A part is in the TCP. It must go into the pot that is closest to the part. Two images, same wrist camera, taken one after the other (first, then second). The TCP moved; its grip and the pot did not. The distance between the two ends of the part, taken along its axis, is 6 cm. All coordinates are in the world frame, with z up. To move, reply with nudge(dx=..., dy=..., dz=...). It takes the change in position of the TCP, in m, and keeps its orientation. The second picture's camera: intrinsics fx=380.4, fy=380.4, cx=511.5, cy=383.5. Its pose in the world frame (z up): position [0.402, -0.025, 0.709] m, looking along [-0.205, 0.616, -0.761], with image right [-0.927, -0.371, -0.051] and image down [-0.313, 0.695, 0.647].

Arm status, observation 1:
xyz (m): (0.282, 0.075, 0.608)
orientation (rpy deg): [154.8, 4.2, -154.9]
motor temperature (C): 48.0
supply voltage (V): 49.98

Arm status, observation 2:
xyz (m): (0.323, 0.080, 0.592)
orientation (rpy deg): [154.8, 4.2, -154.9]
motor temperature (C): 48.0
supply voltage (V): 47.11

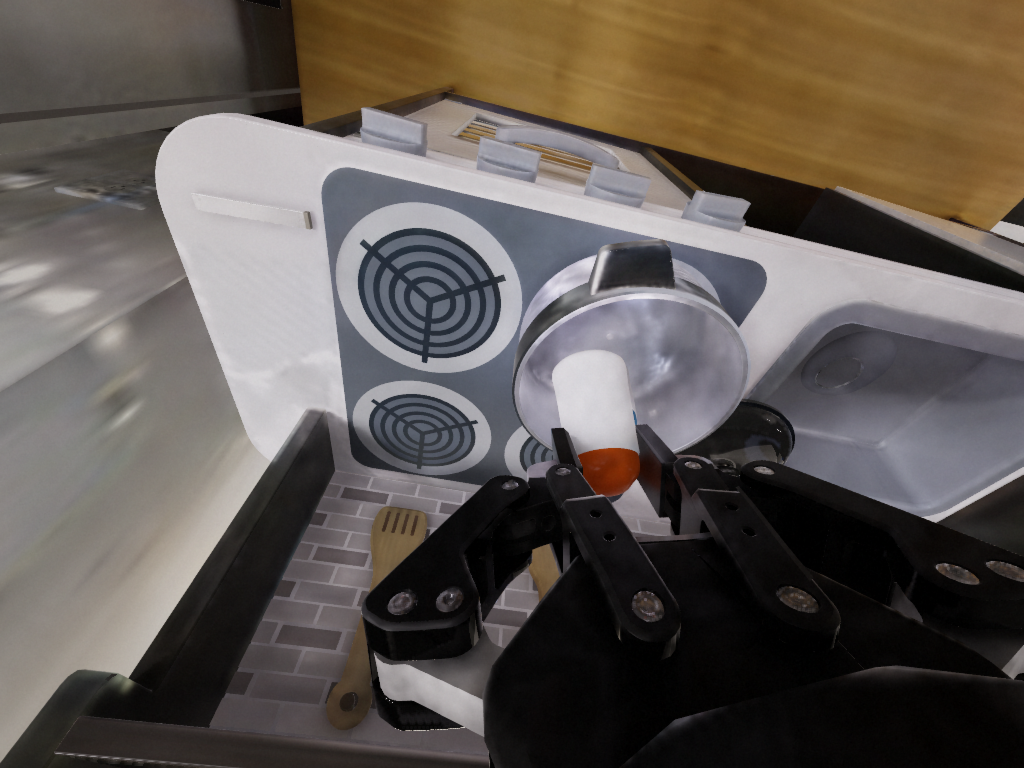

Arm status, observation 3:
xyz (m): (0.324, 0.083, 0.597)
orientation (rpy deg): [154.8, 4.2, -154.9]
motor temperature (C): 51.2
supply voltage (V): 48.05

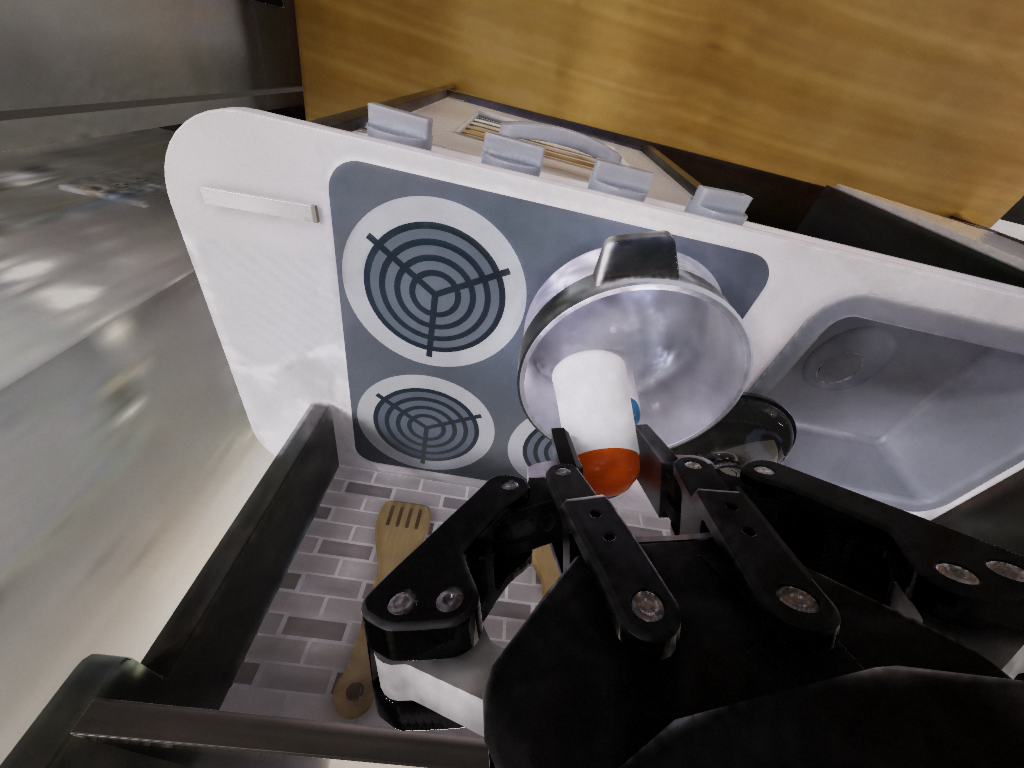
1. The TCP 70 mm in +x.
nudge(dx=0.070, dy=0.000, dz=0.000)
